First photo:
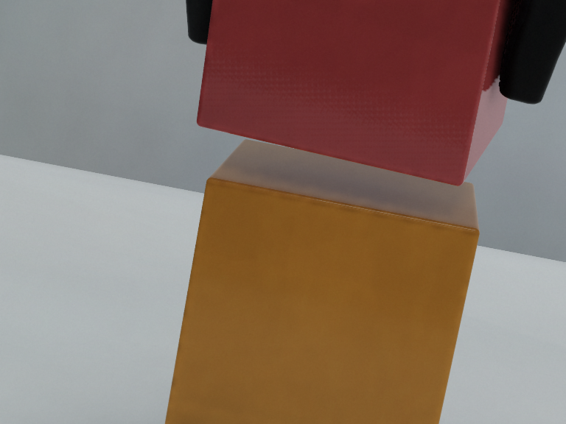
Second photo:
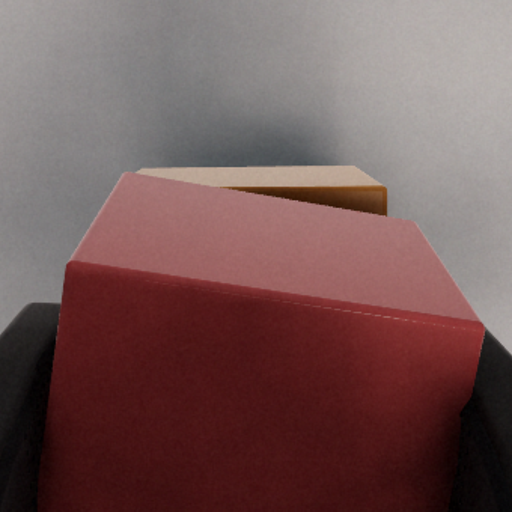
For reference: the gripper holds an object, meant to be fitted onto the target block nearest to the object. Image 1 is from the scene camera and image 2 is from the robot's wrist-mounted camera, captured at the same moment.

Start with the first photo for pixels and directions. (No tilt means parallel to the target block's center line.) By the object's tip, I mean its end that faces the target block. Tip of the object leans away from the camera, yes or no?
Yes
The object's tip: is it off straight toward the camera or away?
Away, by 7°.
